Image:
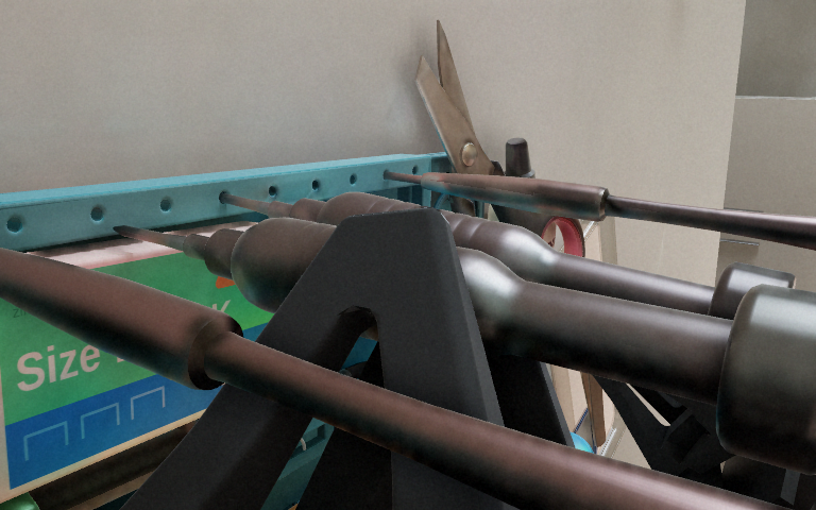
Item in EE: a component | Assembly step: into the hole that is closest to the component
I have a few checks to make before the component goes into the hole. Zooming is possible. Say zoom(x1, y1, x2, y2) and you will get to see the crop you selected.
zoom(50, 150, 220, 320)
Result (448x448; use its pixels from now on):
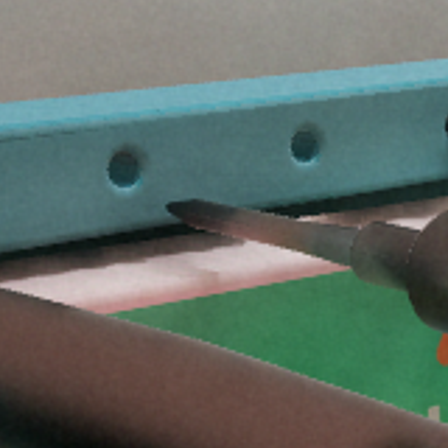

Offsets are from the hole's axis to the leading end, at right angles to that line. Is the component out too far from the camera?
Yes

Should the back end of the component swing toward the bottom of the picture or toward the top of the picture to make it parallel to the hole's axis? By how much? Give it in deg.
up, 1°
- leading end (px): [169, 207]
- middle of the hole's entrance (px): [127, 169]
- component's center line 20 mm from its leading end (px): [365, 250]
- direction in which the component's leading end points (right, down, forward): [-0.83, -0.16, 0.53]
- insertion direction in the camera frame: [-0.84, -0.13, 0.53]
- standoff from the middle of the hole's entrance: 0.13 cm
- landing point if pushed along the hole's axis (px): [158, 205]
